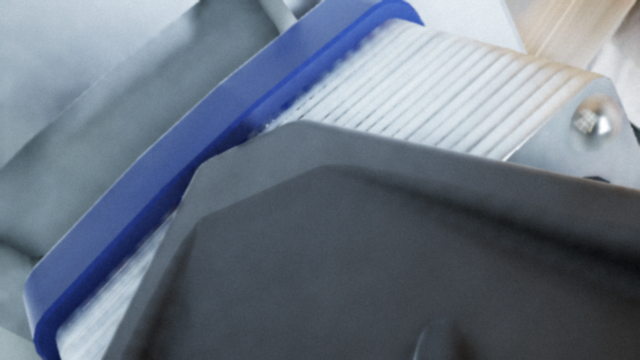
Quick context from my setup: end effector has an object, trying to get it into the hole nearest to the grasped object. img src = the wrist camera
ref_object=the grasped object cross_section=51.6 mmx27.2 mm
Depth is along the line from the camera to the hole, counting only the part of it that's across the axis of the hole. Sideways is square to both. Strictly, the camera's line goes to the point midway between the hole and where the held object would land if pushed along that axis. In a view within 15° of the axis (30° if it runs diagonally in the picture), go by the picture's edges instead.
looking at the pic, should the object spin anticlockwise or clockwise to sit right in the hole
anticlockwise
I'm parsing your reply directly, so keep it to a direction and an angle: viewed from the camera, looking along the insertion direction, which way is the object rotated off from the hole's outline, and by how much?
clockwise 2°
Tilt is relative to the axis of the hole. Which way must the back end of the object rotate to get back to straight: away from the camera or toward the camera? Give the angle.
Away from the camera, 10°
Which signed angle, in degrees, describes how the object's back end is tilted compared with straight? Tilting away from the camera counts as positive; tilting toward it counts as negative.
-10°
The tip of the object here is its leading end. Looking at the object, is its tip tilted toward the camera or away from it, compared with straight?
away
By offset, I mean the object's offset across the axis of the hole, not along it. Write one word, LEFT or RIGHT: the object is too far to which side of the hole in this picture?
RIGHT
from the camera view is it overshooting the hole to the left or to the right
to the right
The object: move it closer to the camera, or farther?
Closer
